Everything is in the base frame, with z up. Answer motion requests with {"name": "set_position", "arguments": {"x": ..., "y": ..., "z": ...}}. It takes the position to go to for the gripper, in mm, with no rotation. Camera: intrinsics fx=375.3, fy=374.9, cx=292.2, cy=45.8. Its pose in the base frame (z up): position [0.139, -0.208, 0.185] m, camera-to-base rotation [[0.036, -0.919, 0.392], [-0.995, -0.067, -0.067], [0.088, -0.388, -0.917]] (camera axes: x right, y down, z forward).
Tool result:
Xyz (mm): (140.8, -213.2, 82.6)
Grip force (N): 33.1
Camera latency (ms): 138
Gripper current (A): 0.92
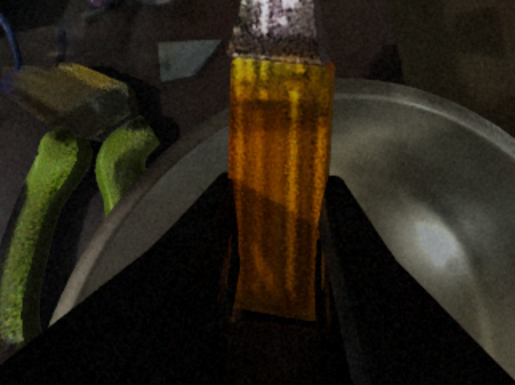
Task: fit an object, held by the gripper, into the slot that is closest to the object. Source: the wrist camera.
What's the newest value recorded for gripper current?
0.92 A
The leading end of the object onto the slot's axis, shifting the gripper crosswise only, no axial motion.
{"name": "set_position", "arguments": {"x": 142.7, "y": -217.6, "z": 78.9}}
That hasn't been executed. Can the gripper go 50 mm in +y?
{"name": "set_position", "arguments": {"x": 140.8, "y": -163.2, "z": 82.6}}
